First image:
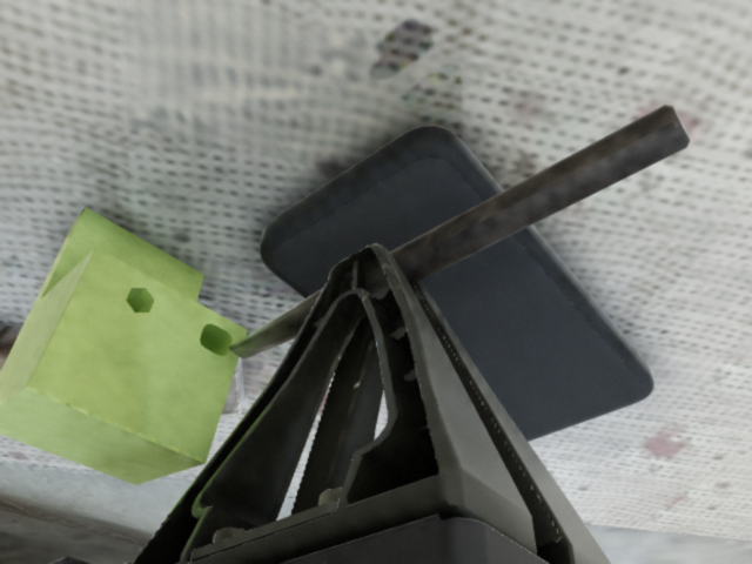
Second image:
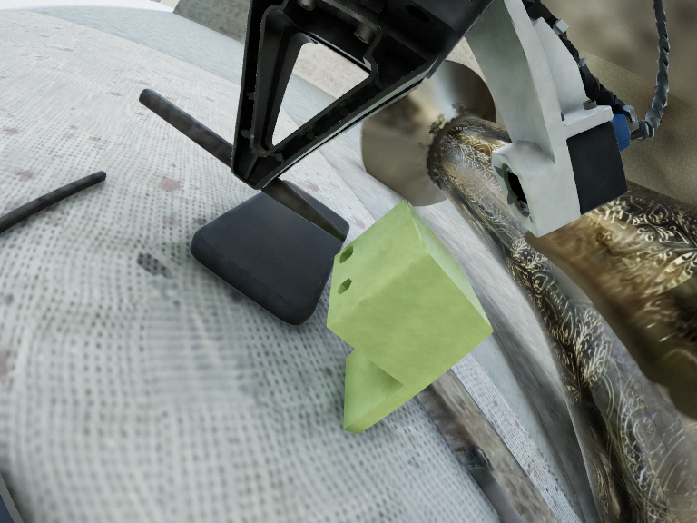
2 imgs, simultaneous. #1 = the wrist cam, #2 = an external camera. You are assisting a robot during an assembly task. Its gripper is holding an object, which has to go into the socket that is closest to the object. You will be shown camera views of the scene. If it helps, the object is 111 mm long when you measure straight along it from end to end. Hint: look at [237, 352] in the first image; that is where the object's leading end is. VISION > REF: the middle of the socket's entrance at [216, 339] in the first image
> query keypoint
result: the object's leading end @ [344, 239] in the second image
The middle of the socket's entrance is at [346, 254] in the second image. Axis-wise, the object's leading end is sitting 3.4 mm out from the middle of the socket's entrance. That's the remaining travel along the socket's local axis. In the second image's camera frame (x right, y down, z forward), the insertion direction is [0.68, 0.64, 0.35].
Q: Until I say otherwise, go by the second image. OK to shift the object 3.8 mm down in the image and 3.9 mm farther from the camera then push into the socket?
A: No. That move goes the wrong way. Tilt the object's back end 7.2 degrees up in the image and 11.8 degrees closer to the camera, pivoting on its leading end. Move the object 3.8 mm down in the image and 3.9 mm closer to the camera. Then guide it straight in.
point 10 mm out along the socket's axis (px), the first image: [237, 328]
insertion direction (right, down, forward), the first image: [-0.66, 0.33, 0.67]
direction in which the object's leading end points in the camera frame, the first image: [-0.78, 0.40, 0.47]
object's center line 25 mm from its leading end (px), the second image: [292, 200]
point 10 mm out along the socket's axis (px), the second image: [327, 237]
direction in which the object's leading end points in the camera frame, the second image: [0.80, 0.58, 0.14]
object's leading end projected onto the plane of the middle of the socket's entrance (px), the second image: [350, 245]
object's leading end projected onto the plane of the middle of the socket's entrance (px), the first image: [230, 356]
